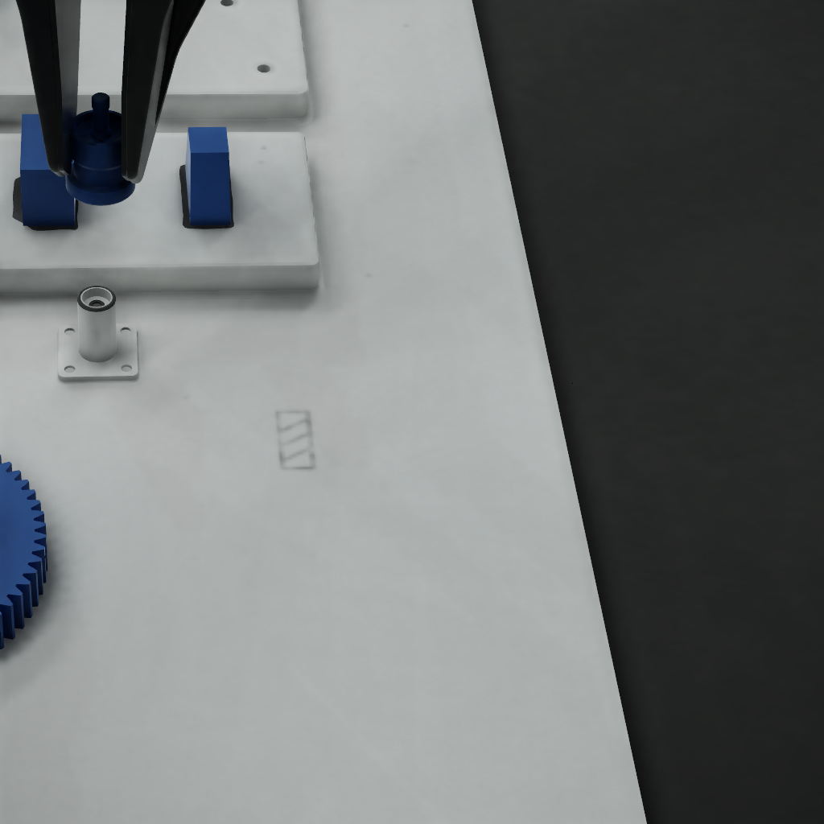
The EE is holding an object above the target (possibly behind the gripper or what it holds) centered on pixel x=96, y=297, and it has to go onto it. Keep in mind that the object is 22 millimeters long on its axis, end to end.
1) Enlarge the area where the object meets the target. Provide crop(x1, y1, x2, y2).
crop(0, 0, 380, 380)
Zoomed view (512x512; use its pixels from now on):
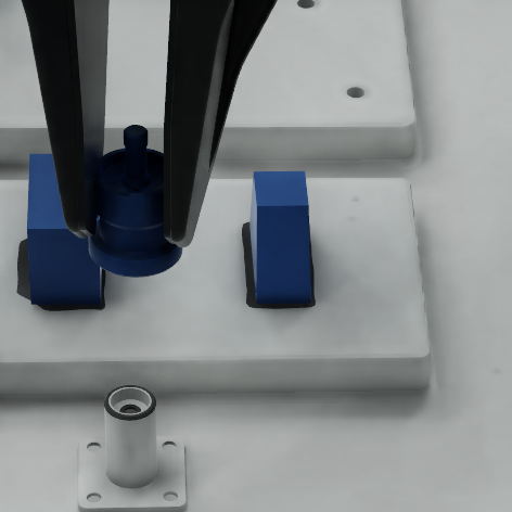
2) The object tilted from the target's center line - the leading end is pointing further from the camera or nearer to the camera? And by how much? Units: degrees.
nearer, 3°
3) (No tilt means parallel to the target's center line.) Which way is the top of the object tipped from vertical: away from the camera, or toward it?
away
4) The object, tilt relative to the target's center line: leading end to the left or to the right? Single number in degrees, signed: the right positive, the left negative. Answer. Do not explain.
-1
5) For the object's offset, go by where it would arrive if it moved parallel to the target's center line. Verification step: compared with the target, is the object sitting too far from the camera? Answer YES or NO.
NO
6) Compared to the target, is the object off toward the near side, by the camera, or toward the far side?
Toward the near side, 4.0 mm.
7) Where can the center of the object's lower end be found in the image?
x=135, y=252
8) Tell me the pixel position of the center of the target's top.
x=130, y=400
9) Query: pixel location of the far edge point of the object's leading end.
x=135, y=225
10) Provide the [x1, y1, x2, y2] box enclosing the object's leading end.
[88, 225, 182, 279]
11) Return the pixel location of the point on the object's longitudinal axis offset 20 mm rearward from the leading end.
x=135, y=141
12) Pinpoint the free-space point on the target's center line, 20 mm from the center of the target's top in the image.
x=127, y=304
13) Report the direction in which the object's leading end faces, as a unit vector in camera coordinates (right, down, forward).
[-0.08, 0.76, 0.64]
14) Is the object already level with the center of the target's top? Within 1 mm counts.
no
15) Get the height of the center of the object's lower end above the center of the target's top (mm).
33.6 mm
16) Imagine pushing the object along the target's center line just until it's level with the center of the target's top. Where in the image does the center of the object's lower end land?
x=139, y=416
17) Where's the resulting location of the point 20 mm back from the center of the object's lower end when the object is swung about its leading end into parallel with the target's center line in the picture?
x=133, y=146
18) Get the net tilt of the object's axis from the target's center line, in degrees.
4°
